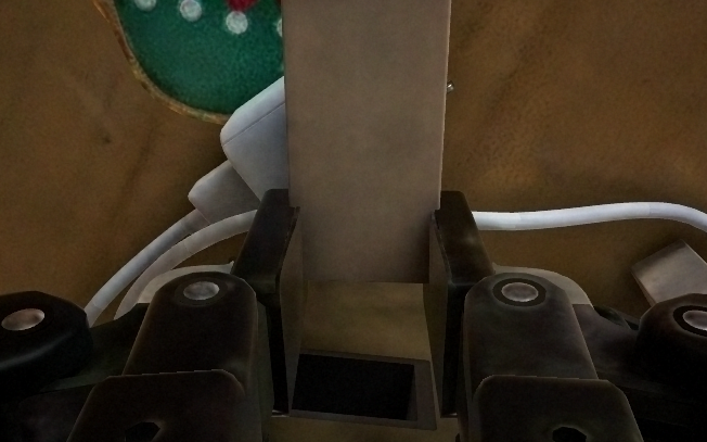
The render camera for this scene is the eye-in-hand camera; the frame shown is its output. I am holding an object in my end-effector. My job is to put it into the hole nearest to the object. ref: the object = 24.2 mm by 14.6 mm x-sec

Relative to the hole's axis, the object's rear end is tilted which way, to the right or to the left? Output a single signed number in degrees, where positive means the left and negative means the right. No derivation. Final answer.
+5
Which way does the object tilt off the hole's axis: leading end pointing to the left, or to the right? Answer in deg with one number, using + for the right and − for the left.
+5
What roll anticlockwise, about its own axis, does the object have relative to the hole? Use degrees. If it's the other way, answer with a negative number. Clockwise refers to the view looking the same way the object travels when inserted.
-1
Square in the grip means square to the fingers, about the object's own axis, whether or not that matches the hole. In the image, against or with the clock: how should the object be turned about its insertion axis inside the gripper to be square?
against the clock
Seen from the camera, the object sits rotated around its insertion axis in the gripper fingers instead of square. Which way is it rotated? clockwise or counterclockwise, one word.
clockwise
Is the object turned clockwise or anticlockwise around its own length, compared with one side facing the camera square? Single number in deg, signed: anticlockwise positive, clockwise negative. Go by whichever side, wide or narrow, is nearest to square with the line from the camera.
-3
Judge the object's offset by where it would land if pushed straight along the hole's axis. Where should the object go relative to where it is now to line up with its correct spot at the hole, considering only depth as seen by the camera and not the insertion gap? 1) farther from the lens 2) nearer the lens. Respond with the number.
2
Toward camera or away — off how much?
3 mm away from the camera.
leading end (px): (365, 264)
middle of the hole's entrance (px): (343, 384)
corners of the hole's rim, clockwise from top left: (278, 351), (414, 364), (418, 421), (263, 406)
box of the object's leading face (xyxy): [292, 246, 435, 284]
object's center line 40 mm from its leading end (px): (367, 27)
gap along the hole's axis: 0.024 m
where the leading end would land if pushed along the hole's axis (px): (353, 377)
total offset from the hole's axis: 0.003 m
